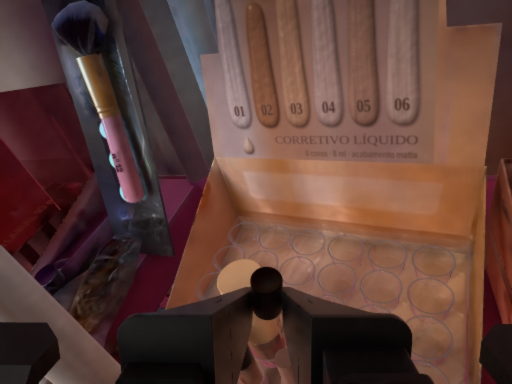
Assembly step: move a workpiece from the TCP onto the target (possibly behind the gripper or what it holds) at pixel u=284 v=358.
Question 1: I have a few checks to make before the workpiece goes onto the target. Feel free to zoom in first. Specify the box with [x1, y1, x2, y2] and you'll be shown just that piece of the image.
[190, 224, 350, 384]
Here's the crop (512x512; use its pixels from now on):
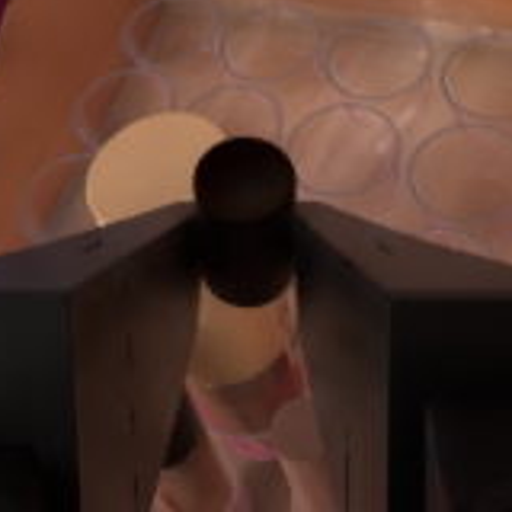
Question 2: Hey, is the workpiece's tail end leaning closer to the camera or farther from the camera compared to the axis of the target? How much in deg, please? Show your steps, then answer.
If it were straight, the workpiece would be seen about 37° from end-on
It's seen about 31° from end-on
Its tail end leans 37 - 31 = 6° closer to the camera, so its lower end points farther from the camera
Final answer: 6° closer
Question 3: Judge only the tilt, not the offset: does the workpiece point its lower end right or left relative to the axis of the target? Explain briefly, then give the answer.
Lower end at (248, 266)
20 mm back along its center line: (244, 189)
If it were straight, that would be at (215, 185)
The difference has a component of 25.0 px right
At about 7.01 px/mm, that's 25.0 / 7.01 = 3.6 mm
Its tail end leans asin(3.6 / 20) = 10° that way, so its lower end points left
Final answer: Left
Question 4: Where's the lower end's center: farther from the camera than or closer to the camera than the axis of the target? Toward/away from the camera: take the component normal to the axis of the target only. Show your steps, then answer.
Lower end at (248, 266), target at (301, 428)
Gap along the axis ≈ 34.7 mm
Pushed straight on, it lands at (295, 382)
Its miss has a component of 44.5 px farther from the camera
Scale that way ≈ 5.58 px/mm
Offset = 44.5 / 5.58 = 8.0 mm
Final answer: Farther
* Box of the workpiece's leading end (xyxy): [200, 224, 295, 310]
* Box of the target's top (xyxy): [269, 397, 334, 461]
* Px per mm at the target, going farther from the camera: 5.8
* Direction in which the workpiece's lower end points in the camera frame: [0.05, 0.75, 0.66]
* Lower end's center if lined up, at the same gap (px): (253, 313)
